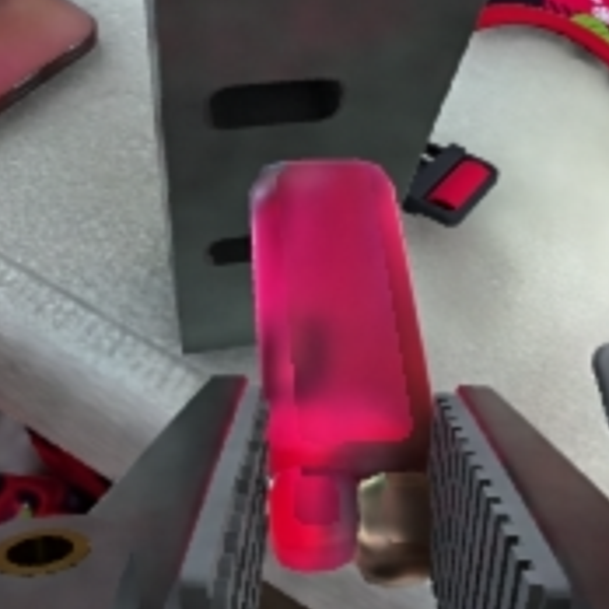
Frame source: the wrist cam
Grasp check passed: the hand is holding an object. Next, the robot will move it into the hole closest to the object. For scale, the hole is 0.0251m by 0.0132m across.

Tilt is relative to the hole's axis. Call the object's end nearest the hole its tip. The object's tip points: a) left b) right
b
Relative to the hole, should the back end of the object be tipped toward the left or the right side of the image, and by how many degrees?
Toward the right side, 4 degrees
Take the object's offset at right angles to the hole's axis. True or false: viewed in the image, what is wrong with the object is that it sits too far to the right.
True
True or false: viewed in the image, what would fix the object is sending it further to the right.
False
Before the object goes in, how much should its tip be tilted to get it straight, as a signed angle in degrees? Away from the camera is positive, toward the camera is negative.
-14°
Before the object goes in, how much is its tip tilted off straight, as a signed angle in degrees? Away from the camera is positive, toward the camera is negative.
+14°
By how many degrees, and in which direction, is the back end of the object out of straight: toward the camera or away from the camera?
14°, toward the camera
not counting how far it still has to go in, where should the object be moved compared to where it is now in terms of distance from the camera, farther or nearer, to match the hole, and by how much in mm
farther, 2.6 mm
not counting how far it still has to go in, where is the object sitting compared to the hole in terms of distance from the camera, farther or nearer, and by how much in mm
nearer, 2.6 mm
